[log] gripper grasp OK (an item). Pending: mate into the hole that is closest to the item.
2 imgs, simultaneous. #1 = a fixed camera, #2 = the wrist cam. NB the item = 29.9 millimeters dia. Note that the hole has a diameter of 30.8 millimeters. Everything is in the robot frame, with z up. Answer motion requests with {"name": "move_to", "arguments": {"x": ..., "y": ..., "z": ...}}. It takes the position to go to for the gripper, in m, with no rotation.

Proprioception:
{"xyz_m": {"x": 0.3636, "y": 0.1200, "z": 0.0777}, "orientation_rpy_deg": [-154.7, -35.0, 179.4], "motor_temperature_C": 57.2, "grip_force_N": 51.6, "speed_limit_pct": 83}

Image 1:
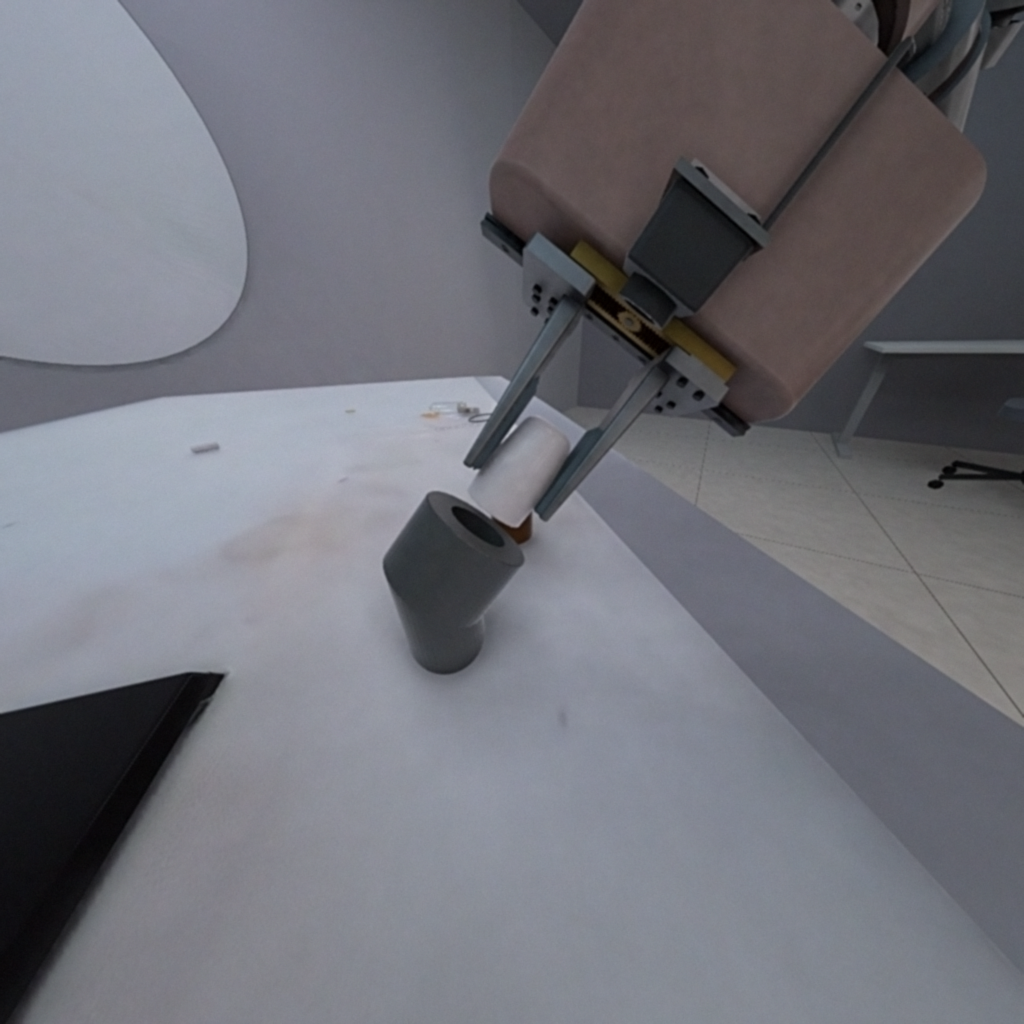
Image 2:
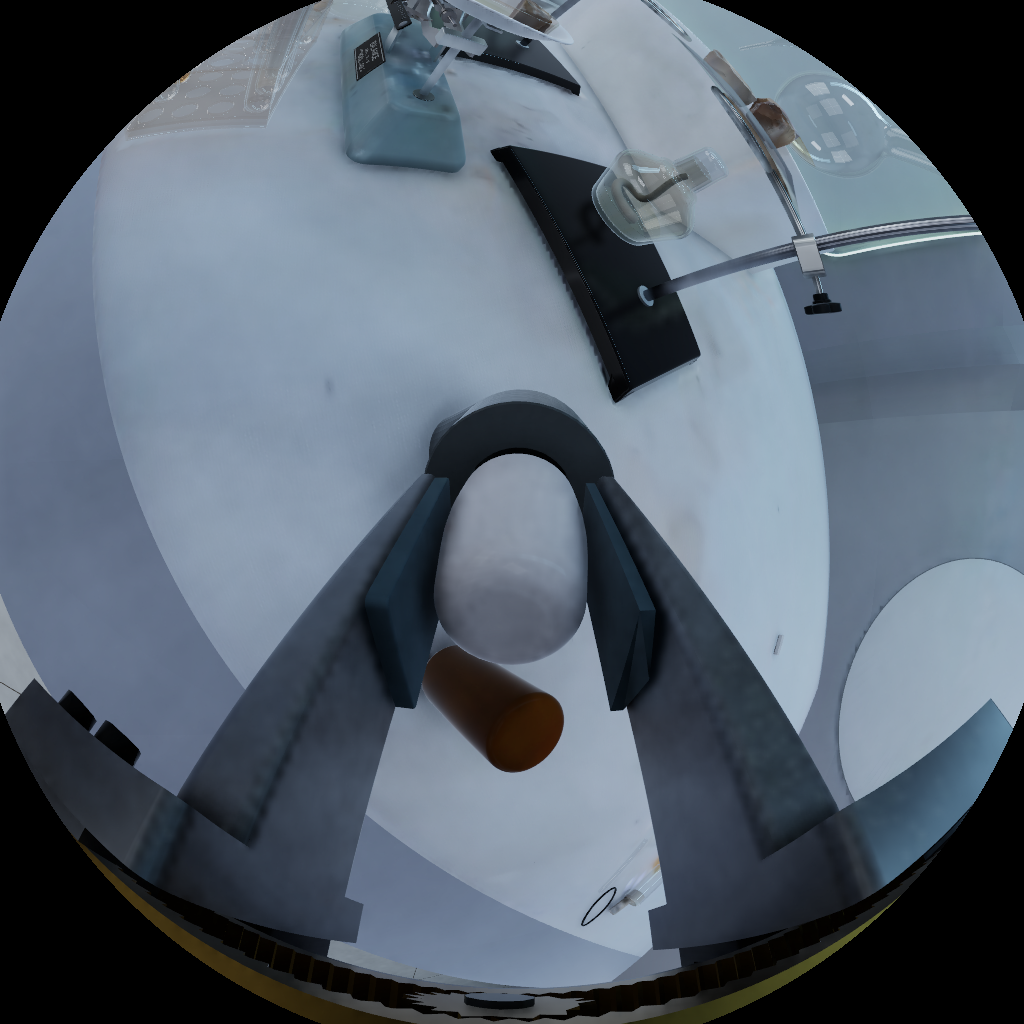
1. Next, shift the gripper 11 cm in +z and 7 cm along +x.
{"name": "move_to", "arguments": {"x": 0.4336, "y": 0.1200, "z": 0.1877}}
